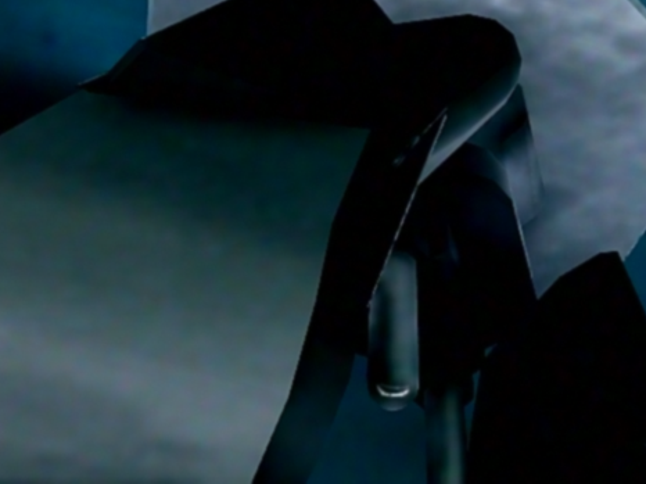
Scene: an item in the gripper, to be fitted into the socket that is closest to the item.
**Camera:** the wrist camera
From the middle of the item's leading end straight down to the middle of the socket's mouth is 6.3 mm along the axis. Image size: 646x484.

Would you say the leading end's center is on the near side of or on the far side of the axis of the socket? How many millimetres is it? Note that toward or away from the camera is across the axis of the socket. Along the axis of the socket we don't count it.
4.8 mm to the far side
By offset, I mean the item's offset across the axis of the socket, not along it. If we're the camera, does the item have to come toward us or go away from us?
toward us
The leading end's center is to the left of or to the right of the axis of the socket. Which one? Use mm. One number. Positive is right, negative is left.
0.3
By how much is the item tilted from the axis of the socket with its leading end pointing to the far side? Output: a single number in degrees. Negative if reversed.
6.6
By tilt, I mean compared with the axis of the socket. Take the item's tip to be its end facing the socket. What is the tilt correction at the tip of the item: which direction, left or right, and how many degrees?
Right, 1.7°
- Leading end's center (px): (417, 234)
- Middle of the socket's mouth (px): (416, 164)
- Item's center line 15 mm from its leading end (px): (420, 343)
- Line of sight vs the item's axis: 43.1°
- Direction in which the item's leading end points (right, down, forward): [-0.03, -0.53, 0.85]
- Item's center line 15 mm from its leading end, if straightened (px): (415, 353)
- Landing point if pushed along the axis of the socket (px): (418, 193)
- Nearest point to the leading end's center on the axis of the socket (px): (415, 205)
